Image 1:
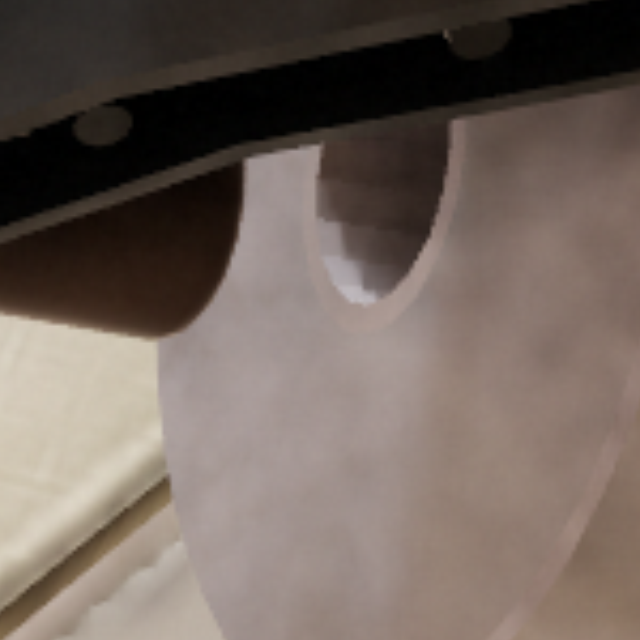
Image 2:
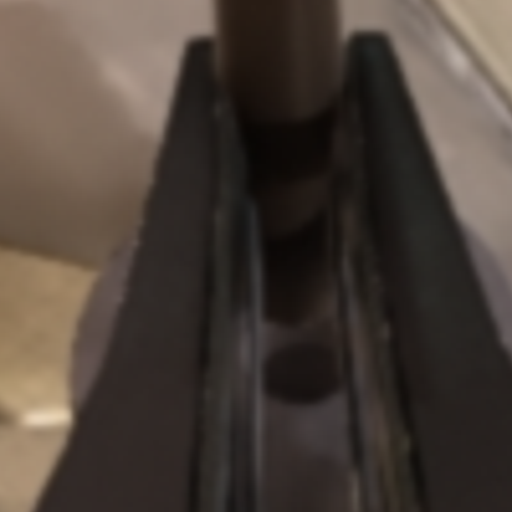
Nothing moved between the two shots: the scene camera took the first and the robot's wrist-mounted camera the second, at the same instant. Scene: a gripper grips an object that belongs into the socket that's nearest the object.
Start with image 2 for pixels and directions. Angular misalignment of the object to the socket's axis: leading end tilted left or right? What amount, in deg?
0.4° left
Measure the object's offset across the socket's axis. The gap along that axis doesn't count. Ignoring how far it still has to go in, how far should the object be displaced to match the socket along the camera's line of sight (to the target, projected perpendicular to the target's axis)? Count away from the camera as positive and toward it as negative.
-5.4 mm
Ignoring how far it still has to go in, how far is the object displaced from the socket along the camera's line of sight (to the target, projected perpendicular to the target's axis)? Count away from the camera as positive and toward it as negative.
+5.4 mm
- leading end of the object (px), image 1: [199, 212]
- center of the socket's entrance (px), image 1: [381, 163]
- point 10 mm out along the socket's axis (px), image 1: [212, 133]
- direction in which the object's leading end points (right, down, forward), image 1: [0.89, 0.15, 0.43]
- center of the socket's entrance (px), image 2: [301, 349]
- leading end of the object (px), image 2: [292, 281]
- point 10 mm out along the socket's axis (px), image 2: [299, 314]
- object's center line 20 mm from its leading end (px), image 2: [287, 194]
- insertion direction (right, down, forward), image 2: [0.02, 0.58, 0.81]
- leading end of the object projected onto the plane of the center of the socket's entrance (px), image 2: [294, 312]
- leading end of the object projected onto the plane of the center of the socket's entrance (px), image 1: [341, 235]
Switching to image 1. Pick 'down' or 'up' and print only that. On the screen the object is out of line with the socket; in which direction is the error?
down
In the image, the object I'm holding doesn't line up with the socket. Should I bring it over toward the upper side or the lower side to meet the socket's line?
upper
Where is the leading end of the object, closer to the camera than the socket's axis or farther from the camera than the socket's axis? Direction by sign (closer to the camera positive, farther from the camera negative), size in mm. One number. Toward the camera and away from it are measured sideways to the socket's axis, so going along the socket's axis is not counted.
-3.3
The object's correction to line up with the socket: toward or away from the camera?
Toward
